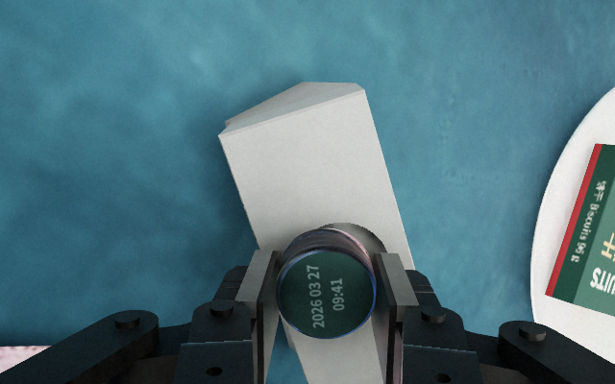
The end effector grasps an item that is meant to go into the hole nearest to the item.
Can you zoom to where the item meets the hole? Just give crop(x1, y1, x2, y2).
crop(210, 154, 440, 384)
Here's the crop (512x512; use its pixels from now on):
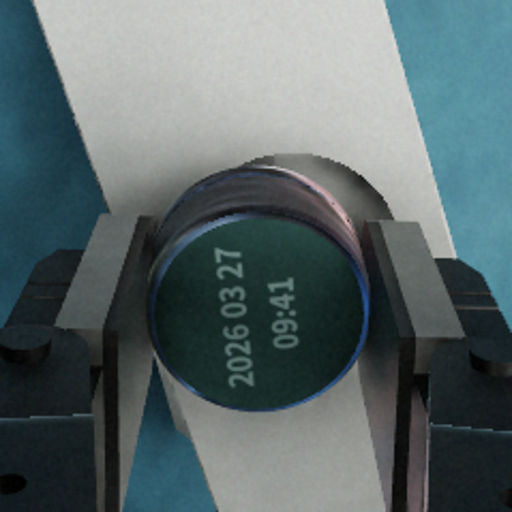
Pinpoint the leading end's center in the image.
(255, 264)
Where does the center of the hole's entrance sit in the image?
(290, 257)
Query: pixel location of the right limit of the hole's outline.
(400, 245)
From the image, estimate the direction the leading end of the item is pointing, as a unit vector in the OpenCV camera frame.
[0.00, -0.27, 0.96]
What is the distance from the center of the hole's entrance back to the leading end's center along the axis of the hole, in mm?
1.2
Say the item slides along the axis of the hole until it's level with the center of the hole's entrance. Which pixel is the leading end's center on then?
(255, 260)
